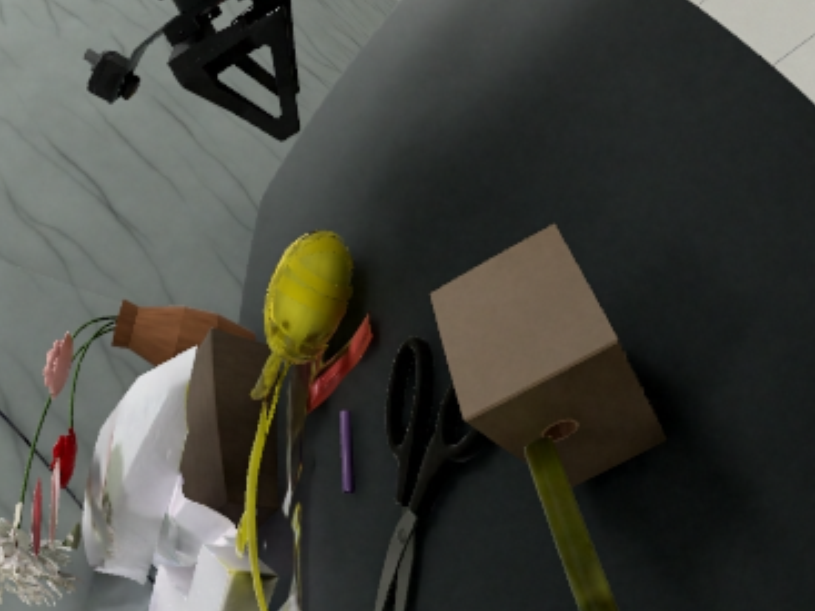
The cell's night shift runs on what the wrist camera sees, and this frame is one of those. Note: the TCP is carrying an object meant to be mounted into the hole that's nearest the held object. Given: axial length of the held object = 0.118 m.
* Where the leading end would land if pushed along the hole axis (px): (535, 436)
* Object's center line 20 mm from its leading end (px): (563, 513)
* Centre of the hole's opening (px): (560, 430)
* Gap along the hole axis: 2 mm
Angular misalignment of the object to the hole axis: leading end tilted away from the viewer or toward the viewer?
Away
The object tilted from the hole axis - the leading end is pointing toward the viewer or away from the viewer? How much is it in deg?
Away, 7.7°
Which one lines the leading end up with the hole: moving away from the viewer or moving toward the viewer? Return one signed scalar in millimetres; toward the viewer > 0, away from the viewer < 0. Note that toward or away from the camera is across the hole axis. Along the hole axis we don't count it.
-2
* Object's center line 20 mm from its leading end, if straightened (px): (566, 517)
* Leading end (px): (537, 442)
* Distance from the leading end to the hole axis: 6 mm
